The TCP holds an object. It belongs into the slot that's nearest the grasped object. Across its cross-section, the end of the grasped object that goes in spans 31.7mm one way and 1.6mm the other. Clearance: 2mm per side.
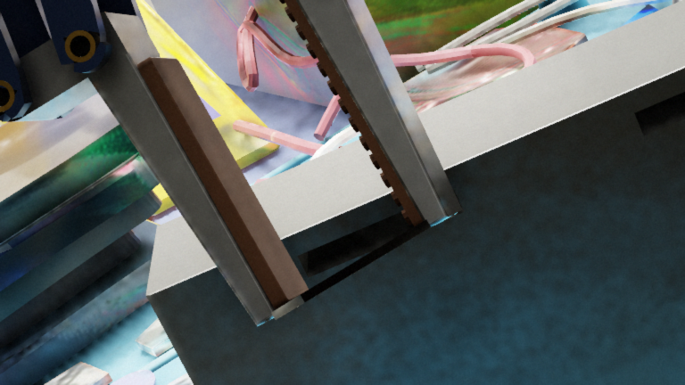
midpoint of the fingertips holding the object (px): (355, 255)
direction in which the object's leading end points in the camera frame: [0.17, -0.06, 0.98]
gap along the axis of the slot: 4.5 mm
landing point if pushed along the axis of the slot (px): (384, 241)
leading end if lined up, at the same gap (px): (381, 242)
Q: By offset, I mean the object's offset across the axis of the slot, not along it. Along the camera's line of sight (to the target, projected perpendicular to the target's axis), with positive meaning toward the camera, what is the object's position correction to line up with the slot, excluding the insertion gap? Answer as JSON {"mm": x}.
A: {"mm": 1.8}
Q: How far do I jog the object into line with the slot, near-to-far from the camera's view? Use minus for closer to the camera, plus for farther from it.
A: -1.8 mm
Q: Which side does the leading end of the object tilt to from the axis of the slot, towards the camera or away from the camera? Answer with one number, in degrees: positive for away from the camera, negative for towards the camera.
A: +19.2
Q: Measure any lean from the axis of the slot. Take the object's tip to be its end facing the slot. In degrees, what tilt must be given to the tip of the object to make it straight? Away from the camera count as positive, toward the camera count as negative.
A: -19.2°
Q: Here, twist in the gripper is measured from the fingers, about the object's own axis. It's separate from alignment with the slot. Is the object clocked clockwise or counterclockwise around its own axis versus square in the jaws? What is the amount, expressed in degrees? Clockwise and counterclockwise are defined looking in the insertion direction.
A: 1.0° counterclockwise
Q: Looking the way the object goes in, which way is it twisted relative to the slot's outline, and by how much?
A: Counterclockwise, 8.6°
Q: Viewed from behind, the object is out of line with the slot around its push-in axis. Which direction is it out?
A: Counterclockwise
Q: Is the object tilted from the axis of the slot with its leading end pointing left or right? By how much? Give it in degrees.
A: 9.1° right
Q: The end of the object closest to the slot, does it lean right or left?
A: It leans right.
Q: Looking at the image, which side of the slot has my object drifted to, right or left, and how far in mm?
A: Right, 0.6 mm
